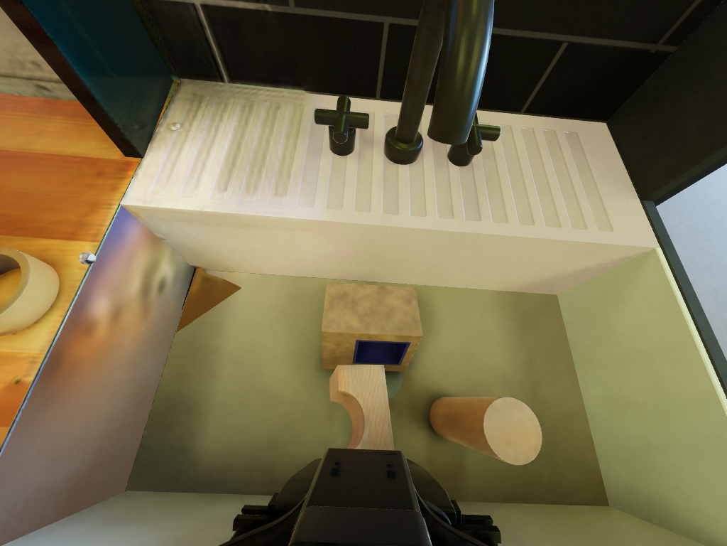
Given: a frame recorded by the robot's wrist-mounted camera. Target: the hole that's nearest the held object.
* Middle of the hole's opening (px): (379, 353)
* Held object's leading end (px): (355, 371)
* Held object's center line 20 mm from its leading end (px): (358, 405)
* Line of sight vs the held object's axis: 75 degrees
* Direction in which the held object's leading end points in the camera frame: [-0.09, -0.82, 0.56]
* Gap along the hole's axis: 14.5 mm
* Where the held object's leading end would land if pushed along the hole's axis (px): (356, 350)
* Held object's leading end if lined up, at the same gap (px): (380, 374)
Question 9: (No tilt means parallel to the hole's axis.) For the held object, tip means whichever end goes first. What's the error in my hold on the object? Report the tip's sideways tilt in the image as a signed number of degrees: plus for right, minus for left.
-5°
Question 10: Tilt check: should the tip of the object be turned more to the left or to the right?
right
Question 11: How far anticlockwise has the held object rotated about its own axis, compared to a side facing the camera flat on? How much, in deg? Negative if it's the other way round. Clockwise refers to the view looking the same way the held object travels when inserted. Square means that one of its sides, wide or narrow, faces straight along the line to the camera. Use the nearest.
-15
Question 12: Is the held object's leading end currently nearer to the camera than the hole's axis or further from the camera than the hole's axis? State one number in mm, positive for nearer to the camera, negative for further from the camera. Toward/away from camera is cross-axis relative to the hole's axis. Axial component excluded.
4.9
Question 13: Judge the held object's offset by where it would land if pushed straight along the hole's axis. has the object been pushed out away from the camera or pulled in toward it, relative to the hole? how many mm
pulled in toward the camera, 4.9 mm
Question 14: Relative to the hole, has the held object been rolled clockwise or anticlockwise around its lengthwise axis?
Clockwise
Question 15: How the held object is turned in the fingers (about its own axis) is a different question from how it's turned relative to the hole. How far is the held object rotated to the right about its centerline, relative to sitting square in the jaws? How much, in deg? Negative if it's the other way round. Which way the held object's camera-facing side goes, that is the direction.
16
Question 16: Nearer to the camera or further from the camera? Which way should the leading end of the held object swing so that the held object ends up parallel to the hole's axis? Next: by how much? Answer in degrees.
8 degrees further
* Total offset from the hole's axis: 17.0 mm
